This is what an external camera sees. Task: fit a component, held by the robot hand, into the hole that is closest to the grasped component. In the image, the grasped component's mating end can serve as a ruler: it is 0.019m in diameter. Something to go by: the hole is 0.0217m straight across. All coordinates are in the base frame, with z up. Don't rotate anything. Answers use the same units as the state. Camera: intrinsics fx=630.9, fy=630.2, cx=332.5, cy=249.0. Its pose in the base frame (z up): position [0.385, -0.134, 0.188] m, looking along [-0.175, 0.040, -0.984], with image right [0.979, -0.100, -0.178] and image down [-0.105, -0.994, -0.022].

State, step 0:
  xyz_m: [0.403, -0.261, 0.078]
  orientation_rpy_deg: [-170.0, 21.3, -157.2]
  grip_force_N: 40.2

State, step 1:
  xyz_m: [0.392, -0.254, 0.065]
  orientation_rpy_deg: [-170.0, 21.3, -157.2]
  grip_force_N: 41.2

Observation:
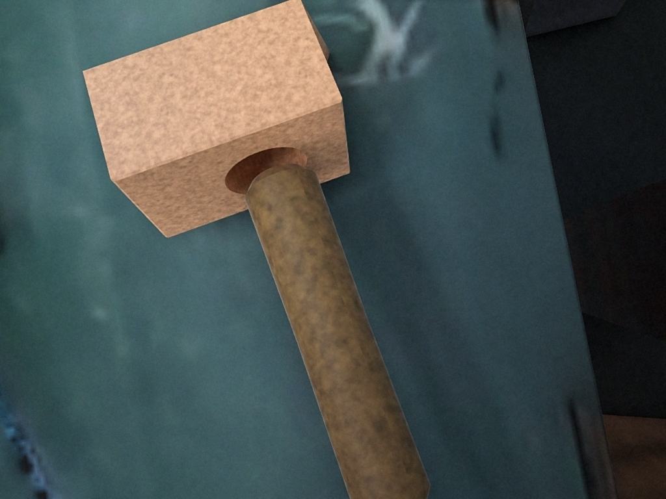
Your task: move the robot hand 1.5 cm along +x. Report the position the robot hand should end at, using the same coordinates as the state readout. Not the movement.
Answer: [0.407, -0.254, 0.065]

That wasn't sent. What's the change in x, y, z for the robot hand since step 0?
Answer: [-0.011, 0.007, -0.013]
